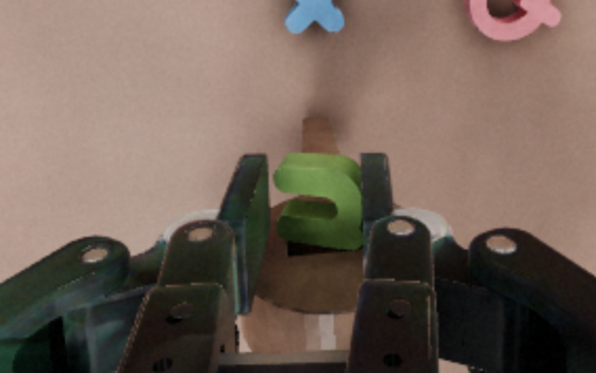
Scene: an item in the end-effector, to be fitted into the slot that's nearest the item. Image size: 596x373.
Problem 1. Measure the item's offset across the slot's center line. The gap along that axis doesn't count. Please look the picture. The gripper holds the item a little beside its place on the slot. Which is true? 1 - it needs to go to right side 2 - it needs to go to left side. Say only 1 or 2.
1

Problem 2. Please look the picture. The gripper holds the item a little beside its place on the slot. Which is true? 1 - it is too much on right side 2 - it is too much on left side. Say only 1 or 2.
2

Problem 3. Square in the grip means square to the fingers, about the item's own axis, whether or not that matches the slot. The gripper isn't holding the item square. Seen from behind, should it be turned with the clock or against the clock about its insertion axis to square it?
It should be turned against the clock.

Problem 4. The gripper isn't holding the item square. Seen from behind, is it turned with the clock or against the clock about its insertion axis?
It's turned with the clock.

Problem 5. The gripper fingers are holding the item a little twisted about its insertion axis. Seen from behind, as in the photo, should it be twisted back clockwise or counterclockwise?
Counterclockwise

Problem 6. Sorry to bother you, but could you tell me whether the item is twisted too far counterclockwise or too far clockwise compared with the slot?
Clockwise

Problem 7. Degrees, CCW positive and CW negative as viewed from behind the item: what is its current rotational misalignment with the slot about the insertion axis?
-19°

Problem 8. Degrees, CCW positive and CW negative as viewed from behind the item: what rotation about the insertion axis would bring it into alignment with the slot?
19°

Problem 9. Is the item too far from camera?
No

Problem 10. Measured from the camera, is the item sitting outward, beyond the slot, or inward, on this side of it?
Inward
